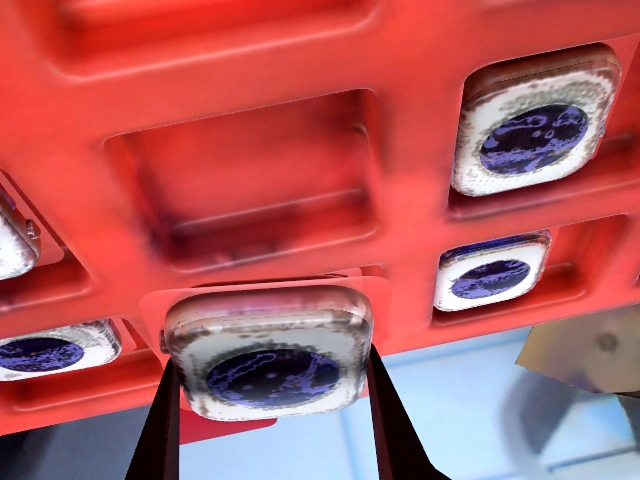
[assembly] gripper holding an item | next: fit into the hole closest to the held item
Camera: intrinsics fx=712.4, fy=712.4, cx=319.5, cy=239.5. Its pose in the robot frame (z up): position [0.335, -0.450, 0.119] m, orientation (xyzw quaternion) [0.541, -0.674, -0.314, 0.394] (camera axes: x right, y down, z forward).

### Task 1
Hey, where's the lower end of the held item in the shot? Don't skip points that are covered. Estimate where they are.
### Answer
[271, 334]

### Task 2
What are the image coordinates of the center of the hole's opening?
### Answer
[259, 194]

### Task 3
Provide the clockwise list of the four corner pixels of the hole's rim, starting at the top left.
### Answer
[86, 143], [385, 82], [384, 232], [166, 277]

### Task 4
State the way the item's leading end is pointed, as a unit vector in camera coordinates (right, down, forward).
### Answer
[-0.09, -0.81, 0.59]

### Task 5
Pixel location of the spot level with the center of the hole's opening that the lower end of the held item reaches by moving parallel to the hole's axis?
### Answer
[248, 197]

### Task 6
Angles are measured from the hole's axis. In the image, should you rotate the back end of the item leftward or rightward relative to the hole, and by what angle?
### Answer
Rightward, 6°

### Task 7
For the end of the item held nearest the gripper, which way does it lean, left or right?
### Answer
left

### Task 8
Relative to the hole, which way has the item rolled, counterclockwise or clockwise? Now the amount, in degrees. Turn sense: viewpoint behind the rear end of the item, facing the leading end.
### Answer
clockwise, 6°

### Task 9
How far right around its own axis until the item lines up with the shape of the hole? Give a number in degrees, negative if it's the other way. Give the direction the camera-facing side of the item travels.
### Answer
-6

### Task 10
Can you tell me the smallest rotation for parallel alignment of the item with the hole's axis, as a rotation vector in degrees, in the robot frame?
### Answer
[5, -6, 0]

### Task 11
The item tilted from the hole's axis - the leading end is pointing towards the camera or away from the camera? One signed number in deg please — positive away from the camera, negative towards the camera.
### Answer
6

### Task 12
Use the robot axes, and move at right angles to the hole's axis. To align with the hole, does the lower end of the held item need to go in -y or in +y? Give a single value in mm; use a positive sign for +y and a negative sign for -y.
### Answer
-2.6

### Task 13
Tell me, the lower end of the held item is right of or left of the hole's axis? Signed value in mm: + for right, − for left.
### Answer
-2.6

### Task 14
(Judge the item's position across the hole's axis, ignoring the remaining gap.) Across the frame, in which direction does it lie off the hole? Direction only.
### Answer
left

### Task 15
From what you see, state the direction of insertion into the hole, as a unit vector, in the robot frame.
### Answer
[0.00, 0.00, -1.00]

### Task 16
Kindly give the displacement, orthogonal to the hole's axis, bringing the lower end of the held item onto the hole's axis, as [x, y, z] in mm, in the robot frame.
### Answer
[0.0, -2.6, 0.0]
